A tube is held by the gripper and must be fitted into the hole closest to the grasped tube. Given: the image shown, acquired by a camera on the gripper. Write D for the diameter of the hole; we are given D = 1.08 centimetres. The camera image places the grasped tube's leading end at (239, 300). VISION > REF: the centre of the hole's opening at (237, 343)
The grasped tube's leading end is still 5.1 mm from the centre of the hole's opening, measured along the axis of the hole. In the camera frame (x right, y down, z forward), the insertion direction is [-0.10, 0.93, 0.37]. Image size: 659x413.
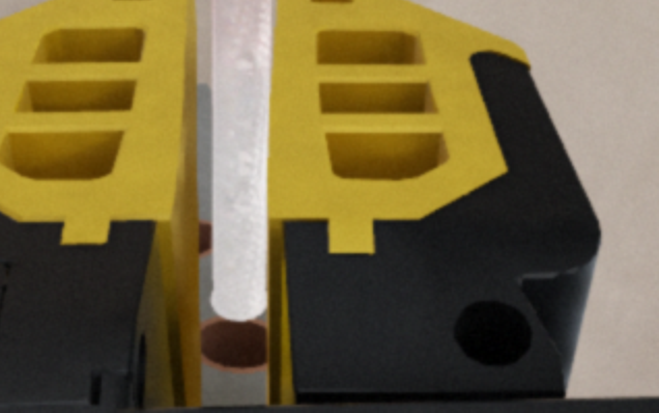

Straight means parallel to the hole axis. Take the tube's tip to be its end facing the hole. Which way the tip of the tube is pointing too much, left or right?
It points too much to the right.
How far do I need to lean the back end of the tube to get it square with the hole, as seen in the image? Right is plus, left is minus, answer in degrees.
4°
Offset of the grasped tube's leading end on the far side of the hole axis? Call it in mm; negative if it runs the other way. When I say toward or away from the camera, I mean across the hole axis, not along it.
+2
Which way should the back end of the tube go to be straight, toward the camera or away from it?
Away from the camera, by 11°.
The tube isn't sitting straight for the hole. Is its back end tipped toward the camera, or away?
Toward
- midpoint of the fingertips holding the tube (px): (236, 5)
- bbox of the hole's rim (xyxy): [195, 319, 279, 368]
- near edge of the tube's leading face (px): (237, 321)
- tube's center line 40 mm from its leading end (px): (242, 47)
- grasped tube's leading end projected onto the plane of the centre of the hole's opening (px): (236, 334)
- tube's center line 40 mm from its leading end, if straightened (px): (266, 17)
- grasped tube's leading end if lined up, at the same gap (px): (241, 309)
